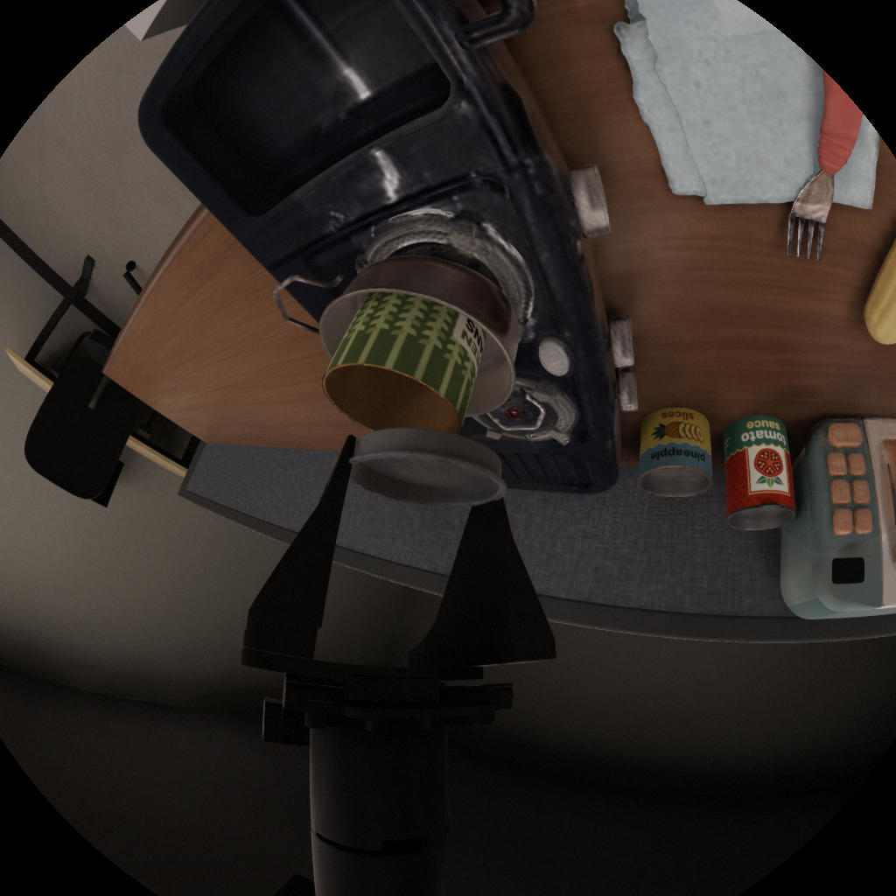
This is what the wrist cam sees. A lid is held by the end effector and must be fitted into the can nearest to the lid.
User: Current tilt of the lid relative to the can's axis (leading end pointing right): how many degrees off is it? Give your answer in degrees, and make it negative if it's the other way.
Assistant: -9

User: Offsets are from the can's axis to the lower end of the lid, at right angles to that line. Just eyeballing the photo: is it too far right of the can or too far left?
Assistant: It's too far right.

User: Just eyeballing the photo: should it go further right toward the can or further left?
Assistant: It should go further left.
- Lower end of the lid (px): (427, 459)
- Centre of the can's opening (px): (390, 409)
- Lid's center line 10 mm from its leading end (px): (424, 483)
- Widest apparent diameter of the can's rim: 142 px
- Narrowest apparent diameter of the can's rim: 62 px
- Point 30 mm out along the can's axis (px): (365, 473)
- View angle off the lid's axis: 70°
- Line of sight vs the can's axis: 65°
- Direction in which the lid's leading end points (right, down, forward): [0.11, -0.92, 0.38]
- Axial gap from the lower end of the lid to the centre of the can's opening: 1.75 cm
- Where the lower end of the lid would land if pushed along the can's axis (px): (439, 422)
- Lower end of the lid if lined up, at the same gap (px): (376, 445)
